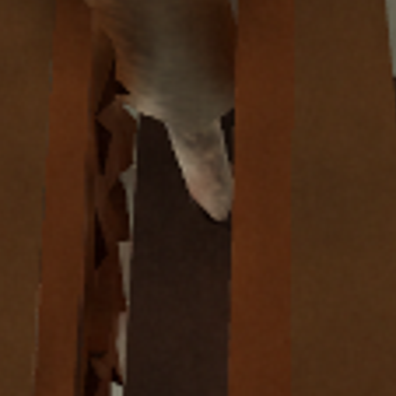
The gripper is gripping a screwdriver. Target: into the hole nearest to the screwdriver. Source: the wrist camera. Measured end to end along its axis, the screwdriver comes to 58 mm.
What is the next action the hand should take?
Tilt the screwdriver's rear end 6 degrees nearer to the camera, pivoting on its leading end. Shift the screwdriver 2 mm to the right and 3 mm further from the camera. Then push it straight in.
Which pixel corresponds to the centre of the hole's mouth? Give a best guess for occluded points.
(245, 197)
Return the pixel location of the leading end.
(219, 215)
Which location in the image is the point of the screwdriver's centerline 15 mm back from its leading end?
(189, 114)
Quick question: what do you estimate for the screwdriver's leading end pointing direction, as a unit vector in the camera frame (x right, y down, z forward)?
[0.09, 0.39, 0.92]
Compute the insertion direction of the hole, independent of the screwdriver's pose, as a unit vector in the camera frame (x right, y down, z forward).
[0.06, 0.31, 0.95]
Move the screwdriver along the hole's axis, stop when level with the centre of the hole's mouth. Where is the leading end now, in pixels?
(230, 252)
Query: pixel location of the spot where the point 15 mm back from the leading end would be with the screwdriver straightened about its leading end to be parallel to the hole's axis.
(198, 137)
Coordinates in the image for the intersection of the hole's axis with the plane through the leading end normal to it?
(236, 157)
